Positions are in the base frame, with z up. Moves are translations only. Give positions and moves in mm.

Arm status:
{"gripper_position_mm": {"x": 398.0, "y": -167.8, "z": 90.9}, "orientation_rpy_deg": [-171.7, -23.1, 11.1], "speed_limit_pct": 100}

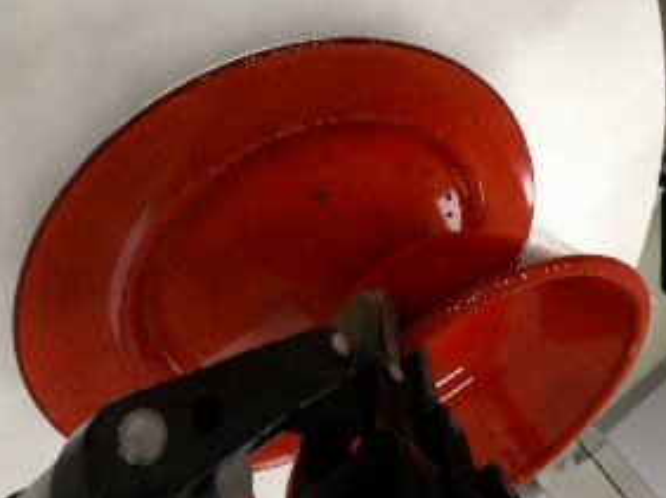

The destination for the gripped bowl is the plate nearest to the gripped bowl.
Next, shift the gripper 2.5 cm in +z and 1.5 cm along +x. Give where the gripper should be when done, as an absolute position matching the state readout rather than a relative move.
{"x": 413.0, "y": -167.8, "z": 115.9}
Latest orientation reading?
[-171.7, -23.1, 11.1]
